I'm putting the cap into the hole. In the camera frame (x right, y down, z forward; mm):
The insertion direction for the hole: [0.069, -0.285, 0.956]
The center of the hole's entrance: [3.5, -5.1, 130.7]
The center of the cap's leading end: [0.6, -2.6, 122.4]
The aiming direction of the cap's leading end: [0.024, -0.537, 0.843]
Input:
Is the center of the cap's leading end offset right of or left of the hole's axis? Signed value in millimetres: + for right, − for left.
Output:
-2
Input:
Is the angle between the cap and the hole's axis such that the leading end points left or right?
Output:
Left
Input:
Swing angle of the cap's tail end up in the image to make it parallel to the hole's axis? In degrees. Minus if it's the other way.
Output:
+16
